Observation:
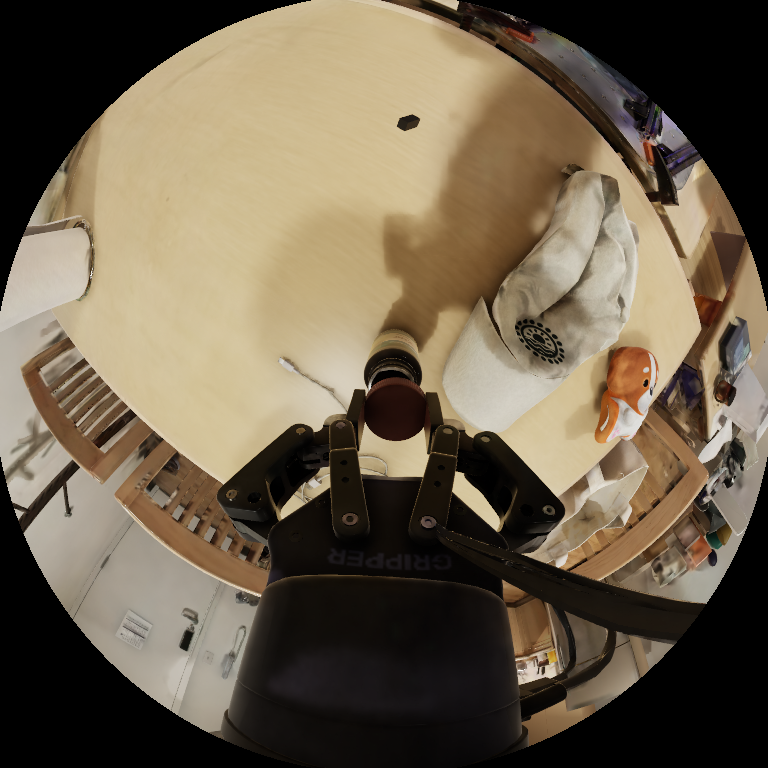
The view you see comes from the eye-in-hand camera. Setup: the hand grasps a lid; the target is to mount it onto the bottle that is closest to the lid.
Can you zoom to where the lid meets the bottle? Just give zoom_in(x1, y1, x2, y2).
zoom_in(340, 330, 450, 440)
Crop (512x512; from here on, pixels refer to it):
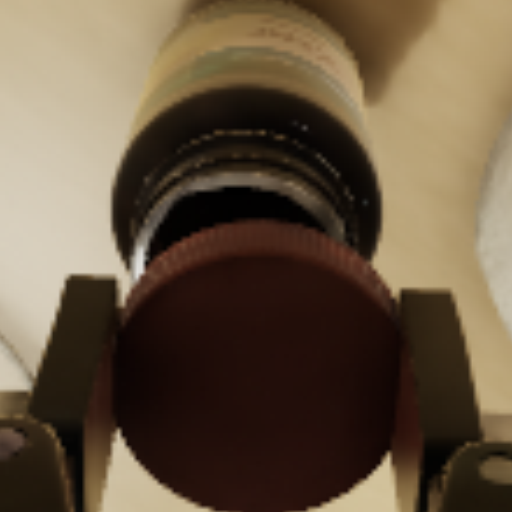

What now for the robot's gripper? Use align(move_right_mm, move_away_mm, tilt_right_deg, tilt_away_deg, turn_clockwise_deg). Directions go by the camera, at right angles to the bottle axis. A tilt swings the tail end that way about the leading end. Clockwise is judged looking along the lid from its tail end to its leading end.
align(-3.4, -0.3, 0, 3, 0)

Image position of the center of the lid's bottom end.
(260, 356)

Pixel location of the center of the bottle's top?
(241, 277)

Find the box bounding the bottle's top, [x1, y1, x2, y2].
[132, 174, 353, 371]

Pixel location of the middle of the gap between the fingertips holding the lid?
(260, 338)

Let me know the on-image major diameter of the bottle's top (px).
222

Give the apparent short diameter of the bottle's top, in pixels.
197

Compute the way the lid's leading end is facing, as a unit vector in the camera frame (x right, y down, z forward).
[0.05, -0.39, 0.92]

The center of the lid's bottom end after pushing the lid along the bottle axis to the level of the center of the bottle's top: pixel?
(263, 280)
